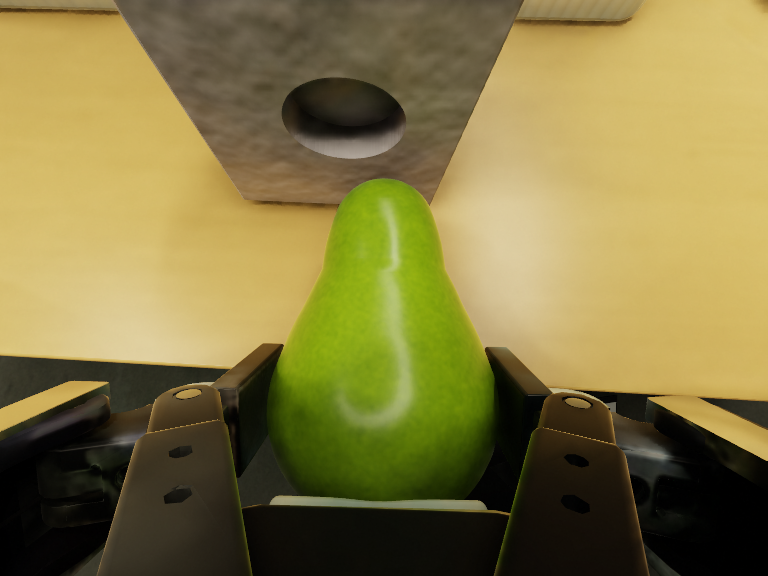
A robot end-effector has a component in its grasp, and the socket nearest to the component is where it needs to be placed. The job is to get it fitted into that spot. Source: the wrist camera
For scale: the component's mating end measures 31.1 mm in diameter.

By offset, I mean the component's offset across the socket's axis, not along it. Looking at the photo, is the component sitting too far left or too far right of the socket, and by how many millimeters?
Too far right, 12.4 mm

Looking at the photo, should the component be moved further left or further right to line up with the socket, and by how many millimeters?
Further left, 12.4 mm

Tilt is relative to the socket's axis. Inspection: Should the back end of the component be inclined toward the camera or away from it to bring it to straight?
The back end should be inclined 10° toward the camera.

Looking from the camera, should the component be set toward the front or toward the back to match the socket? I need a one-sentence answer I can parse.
It should be set toward the front.

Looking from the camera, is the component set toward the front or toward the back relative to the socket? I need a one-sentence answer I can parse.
It is set toward the back.
